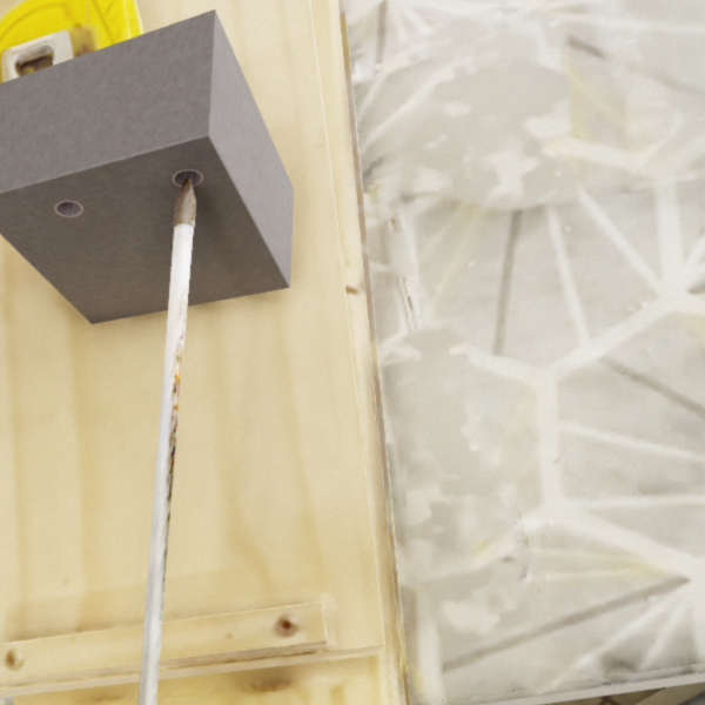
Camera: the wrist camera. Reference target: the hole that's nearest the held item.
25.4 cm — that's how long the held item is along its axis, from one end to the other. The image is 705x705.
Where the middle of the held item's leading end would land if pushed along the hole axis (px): [187, 177]
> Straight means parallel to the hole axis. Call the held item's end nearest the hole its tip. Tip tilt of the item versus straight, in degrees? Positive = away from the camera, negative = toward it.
-4°
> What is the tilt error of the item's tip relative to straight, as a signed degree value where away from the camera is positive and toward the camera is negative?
-4°
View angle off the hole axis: 56°
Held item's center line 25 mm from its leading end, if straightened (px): [182, 271]
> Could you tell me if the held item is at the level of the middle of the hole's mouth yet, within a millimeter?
Yes
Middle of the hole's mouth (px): [187, 178]
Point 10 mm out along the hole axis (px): [185, 214]
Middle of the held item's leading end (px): [187, 179]
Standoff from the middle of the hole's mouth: 0.7 mm
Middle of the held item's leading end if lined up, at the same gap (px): [187, 180]
